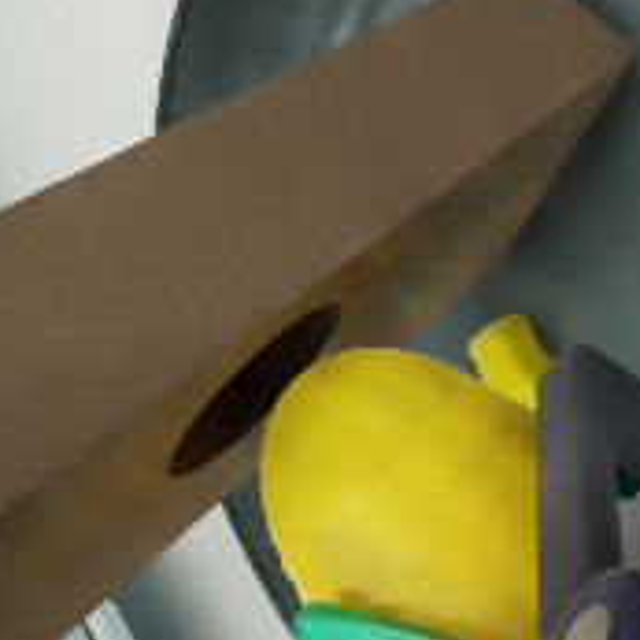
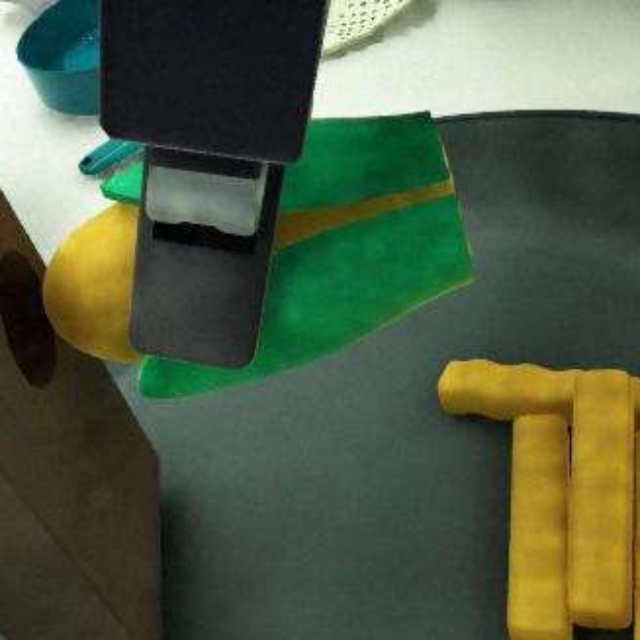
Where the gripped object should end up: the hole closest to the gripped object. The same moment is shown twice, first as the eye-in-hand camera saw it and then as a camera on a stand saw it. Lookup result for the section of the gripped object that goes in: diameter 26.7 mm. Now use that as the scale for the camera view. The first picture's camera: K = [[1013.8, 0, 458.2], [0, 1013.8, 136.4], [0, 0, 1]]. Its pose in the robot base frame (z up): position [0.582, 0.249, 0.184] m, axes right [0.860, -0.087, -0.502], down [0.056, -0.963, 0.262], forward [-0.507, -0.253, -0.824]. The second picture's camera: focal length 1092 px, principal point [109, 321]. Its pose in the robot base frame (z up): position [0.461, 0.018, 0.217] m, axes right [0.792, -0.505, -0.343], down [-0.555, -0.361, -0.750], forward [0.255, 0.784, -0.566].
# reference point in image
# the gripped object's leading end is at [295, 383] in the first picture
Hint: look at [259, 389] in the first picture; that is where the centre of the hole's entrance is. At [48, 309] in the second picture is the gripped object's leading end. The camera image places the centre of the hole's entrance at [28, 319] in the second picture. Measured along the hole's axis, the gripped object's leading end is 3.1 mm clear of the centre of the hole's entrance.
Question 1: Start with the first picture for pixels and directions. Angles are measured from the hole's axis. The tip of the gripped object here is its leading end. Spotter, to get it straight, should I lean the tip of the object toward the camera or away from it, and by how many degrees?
Toward the camera, 3.5°
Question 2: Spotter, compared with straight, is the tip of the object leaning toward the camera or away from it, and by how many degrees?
Away from the camera, 3.5°
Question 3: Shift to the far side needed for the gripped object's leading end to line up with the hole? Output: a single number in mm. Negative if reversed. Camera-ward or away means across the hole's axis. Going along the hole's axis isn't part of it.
+1.8
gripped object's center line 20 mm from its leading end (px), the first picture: [417, 506]
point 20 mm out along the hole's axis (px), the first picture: [379, 510]
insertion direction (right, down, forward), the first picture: [-0.73, -0.63, 0.25]
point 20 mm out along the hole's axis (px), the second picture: [126, 295]
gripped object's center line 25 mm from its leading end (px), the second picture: [168, 272]
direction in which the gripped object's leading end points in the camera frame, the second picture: [-0.92, 0.28, 0.27]
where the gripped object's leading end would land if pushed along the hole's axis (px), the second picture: [33, 313]
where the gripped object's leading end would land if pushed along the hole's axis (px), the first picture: [277, 365]
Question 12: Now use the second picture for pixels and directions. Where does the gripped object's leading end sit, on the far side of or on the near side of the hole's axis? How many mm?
3.8 mm to the far side
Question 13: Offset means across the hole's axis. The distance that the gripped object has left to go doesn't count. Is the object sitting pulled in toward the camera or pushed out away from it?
Pushed out away from the camera, 3.8 mm.
